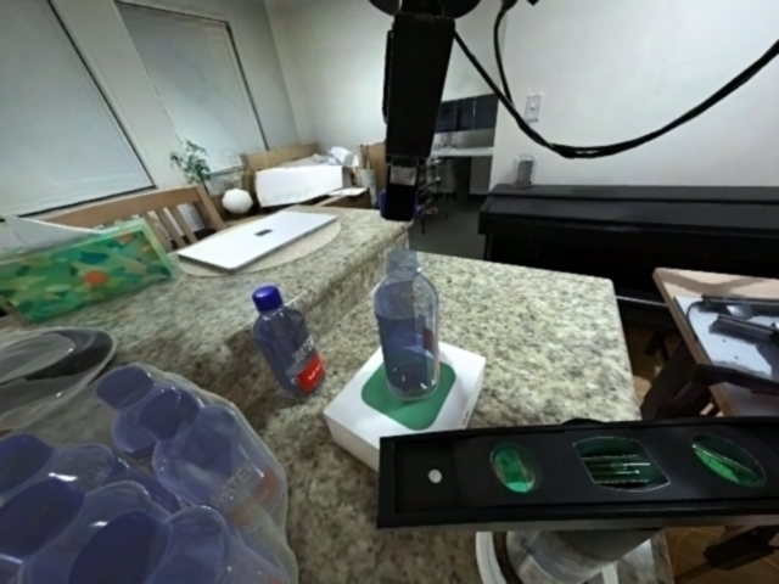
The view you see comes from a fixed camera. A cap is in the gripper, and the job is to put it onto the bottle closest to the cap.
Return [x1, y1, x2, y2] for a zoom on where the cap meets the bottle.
[330, 170, 460, 300]
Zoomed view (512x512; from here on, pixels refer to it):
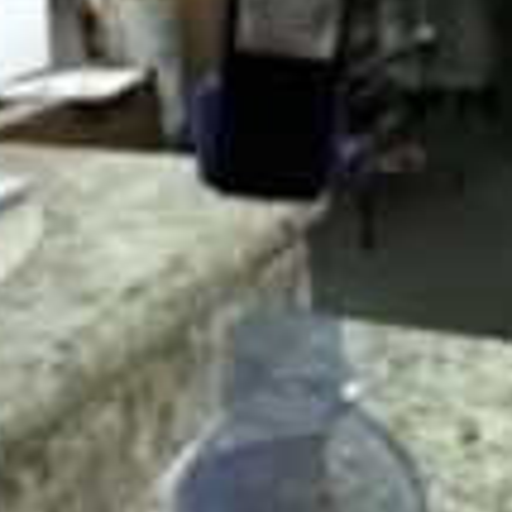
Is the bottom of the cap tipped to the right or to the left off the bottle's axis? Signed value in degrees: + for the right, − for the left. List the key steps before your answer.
Bottom at [271, 174]
10 mm back along its center line: [268, 125]
If it were straight, that would be at [267, 126]
The difference has a component of 1.8 px to the right
At about 4.85 px/mm, that's 1.8 / 4.85 = 0.4 mm
Its rear end leans asin(0.4 / 10) = 2° that way, so its bottom points to the left
So: -2
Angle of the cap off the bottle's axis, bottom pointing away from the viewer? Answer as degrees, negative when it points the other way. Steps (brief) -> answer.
If it were straight, the cap would be seen about 73° from end-on
It's seen about 77° from end-on
Its rear end leans 77 - 73 = 4° away from the viewer, so its bottom points toward the viewer
So: -4
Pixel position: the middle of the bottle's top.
[283, 329]
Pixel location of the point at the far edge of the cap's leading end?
[269, 158]
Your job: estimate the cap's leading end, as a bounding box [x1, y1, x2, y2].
[198, 157, 344, 192]
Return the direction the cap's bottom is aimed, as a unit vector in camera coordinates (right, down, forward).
[0.07, 0.87, 0.49]
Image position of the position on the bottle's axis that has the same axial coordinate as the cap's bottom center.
[271, 192]
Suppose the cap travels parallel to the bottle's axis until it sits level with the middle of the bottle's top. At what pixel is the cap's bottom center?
[282, 306]
